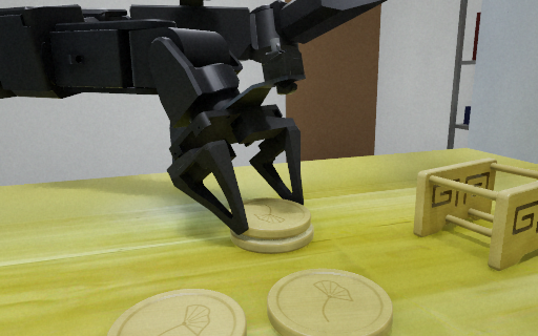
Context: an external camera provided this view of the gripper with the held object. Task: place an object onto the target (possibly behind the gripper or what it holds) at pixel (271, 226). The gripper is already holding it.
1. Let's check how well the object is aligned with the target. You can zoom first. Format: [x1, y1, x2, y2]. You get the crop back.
[210, 170, 360, 320]
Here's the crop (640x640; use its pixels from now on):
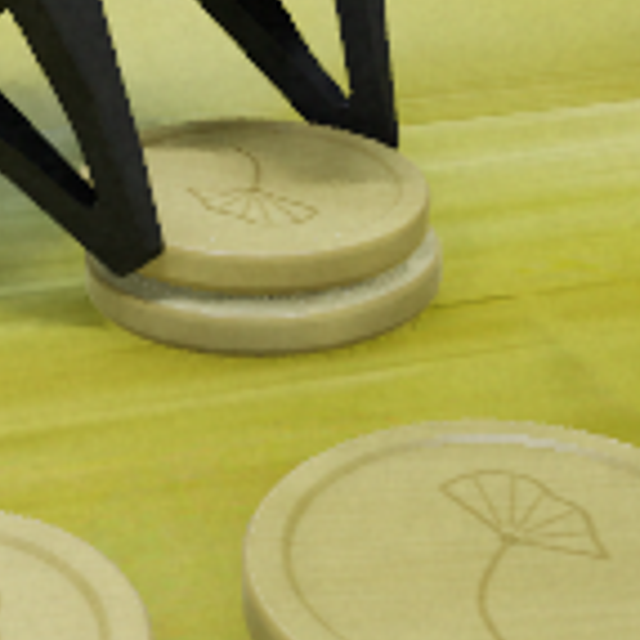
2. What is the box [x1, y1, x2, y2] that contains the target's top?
[85, 177, 440, 316]
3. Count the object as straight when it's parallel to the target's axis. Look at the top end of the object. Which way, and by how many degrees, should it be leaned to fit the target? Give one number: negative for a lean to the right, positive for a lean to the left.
+3°
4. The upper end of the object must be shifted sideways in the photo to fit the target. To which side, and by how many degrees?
Left, 3°
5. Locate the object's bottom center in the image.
(252, 217)
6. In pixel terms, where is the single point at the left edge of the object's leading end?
(77, 213)
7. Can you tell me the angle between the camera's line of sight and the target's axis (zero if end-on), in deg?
67°
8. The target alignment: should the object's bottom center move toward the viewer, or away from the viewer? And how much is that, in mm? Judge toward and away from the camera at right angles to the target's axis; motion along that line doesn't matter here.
Hard to tell from this view: somewhere between 14.0 mm toward and 3.0 mm toward. I'd look again from closer, or from another side.
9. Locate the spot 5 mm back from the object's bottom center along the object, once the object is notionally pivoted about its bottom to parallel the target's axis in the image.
(251, 196)
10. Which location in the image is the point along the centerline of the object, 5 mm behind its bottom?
(253, 196)
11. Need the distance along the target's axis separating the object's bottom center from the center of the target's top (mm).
3.1 mm
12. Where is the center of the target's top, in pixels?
(263, 240)
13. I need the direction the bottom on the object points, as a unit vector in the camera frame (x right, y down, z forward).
[-0.03, 0.96, 0.28]
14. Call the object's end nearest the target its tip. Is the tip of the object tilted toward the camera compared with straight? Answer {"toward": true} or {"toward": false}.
{"toward": false}
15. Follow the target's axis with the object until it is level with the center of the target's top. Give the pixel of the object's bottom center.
(252, 231)
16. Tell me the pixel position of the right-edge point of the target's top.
(441, 236)
